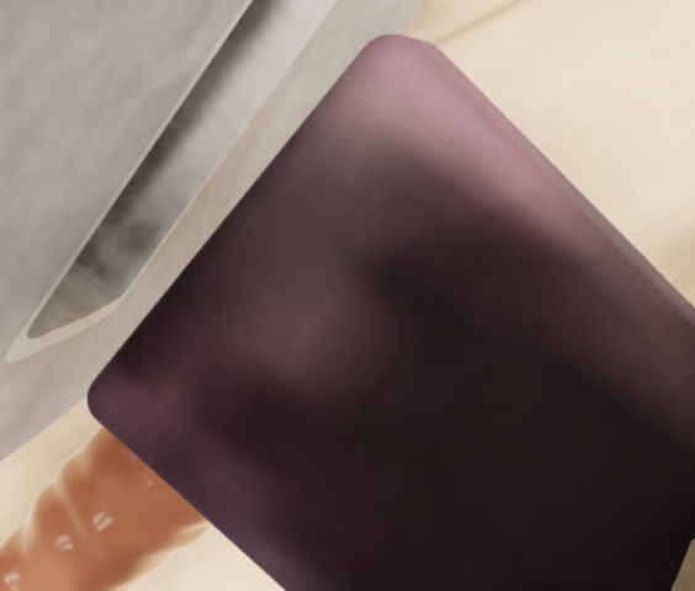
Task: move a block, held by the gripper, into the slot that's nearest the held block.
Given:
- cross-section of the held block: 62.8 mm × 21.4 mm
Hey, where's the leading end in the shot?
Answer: (245, 218)
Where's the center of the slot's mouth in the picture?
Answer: (198, 142)
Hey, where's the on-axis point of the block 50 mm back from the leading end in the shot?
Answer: (527, 488)
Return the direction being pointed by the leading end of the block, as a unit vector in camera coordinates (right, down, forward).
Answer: [-0.71, -0.70, -0.08]
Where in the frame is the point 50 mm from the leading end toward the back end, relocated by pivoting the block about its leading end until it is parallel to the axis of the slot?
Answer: (547, 461)
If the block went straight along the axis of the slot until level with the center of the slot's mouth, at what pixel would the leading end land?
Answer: (171, 159)
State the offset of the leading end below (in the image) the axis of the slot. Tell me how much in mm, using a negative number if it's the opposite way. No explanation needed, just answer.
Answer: 3.7
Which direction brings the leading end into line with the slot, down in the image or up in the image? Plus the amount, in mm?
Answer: Up, 3.7 mm
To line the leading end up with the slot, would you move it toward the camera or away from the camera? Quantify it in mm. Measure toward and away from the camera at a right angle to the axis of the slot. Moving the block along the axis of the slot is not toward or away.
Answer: Away, 3.3 mm
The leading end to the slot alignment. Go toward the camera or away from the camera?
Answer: Away
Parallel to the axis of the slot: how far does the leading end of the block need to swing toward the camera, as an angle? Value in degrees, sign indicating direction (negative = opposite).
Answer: 1
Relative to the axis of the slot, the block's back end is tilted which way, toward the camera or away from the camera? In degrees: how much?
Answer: Toward, 1 deg
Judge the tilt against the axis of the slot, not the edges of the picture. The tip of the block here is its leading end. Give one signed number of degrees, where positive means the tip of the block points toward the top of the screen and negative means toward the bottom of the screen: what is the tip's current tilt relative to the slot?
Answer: 5
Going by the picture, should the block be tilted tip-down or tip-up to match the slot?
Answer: tip-down
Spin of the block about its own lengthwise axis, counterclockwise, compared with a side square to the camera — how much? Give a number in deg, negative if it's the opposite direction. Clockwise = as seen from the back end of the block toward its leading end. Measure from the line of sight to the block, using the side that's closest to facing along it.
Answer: 28
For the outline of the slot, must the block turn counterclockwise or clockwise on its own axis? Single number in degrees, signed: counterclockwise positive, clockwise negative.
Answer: -7
